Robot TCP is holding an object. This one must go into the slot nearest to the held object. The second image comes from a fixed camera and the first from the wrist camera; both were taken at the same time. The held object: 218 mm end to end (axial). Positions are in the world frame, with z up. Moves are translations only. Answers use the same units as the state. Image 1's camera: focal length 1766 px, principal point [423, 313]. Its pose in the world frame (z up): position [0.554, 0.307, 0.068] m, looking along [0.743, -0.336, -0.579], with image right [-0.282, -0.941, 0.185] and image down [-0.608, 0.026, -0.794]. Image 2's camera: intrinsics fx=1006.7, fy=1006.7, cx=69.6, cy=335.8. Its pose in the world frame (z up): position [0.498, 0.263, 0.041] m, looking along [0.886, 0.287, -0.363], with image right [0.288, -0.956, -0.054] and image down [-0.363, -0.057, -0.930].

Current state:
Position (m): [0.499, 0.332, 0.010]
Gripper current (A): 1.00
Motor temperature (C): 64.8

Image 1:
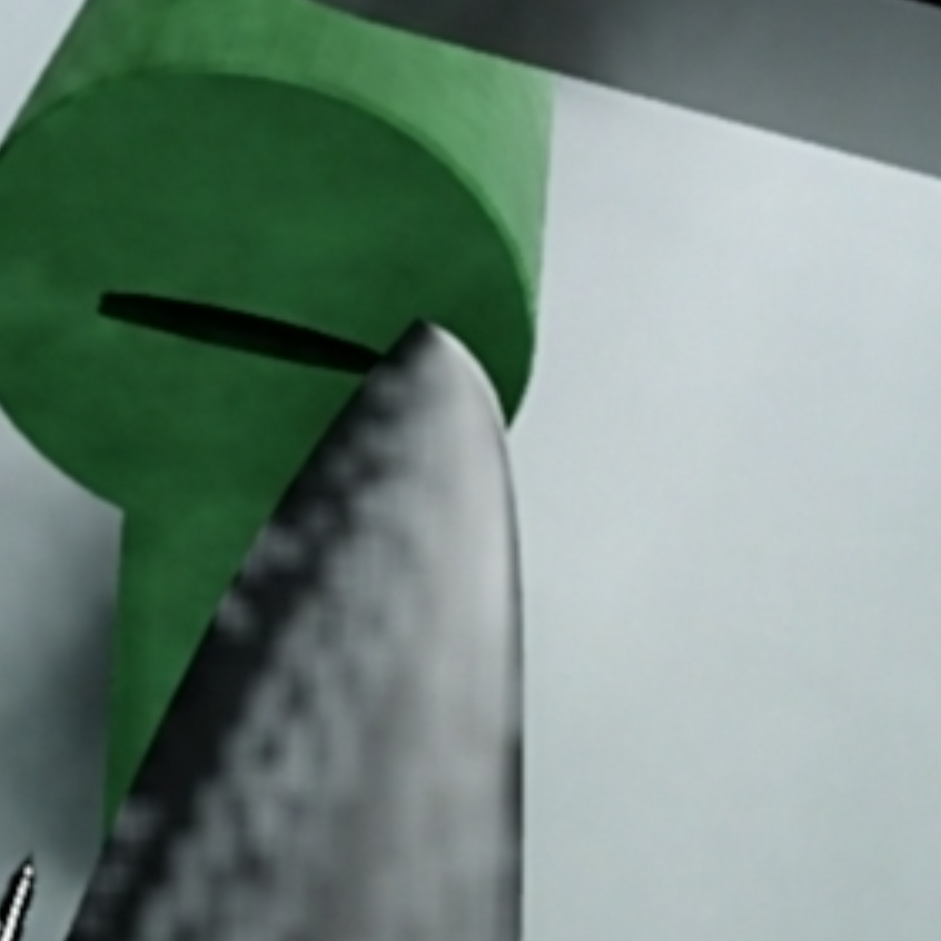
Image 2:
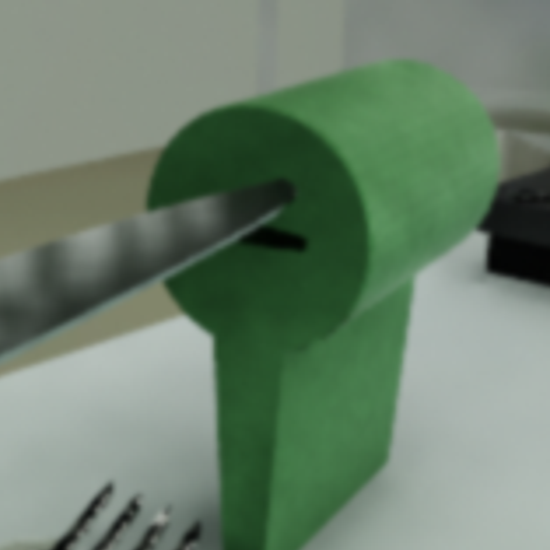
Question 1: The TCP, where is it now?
[0.499, 0.332, 0.010]
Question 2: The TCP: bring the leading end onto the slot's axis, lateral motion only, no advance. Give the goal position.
[0.503, 0.342, -0.001]
